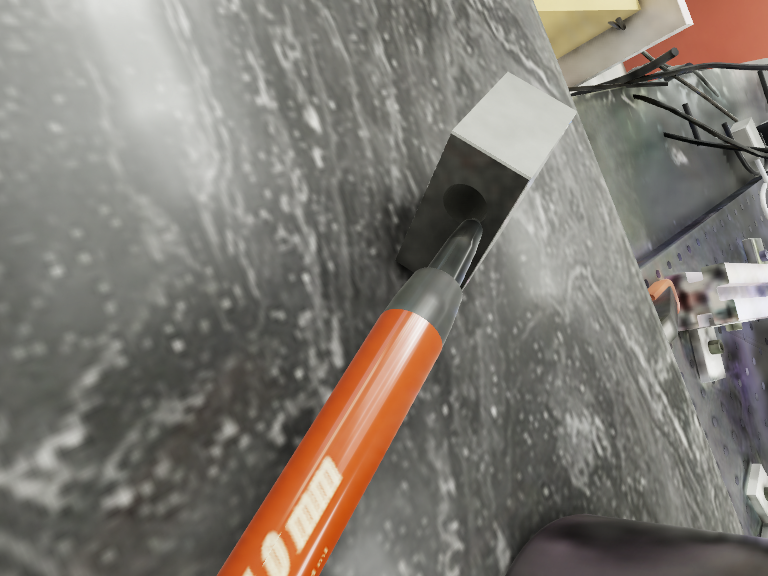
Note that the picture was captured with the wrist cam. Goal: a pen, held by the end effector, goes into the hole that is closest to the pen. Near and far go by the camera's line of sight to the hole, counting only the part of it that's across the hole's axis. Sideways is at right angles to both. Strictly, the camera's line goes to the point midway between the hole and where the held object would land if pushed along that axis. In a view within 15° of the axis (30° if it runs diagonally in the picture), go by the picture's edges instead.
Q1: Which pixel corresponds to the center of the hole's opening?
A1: (464, 204)
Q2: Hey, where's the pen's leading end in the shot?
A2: (475, 221)
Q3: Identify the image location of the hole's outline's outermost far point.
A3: (454, 219)
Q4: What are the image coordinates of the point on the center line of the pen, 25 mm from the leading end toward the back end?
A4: (433, 294)
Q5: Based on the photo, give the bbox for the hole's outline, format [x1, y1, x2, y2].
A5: [443, 183, 487, 225]
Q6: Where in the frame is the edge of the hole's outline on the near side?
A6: (476, 189)
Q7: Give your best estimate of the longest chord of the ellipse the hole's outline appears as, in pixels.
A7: 48
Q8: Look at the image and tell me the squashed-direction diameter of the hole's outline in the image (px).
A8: 37
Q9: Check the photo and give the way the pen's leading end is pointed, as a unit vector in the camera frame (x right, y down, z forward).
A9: [0.44, -0.66, 0.61]
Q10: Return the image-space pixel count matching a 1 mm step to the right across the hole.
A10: 4.4
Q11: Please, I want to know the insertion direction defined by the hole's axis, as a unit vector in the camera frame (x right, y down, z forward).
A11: [0.49, -0.61, 0.62]
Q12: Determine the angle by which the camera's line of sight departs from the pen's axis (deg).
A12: 42.7
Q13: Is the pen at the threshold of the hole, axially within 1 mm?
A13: yes
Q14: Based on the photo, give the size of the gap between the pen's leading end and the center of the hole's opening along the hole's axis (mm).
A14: 0.1
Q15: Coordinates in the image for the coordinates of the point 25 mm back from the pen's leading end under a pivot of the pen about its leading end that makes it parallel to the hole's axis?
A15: (427, 288)
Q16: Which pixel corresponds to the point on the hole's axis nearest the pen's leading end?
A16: (464, 205)
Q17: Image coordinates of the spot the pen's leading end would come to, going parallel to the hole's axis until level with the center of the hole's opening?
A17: (475, 221)
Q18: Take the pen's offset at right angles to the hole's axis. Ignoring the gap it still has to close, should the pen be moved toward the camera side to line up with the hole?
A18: Yes
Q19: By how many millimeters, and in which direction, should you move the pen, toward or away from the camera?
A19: 2.0 mm toward the camera
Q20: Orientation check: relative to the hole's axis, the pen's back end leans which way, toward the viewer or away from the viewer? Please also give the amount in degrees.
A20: 1.2° away
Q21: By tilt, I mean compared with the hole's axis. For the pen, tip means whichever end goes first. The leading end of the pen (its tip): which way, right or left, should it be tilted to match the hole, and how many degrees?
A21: Right, 4.2°
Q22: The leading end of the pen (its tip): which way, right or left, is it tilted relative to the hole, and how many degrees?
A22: Left, 4.2°
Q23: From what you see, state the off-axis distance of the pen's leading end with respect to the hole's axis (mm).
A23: 4.8
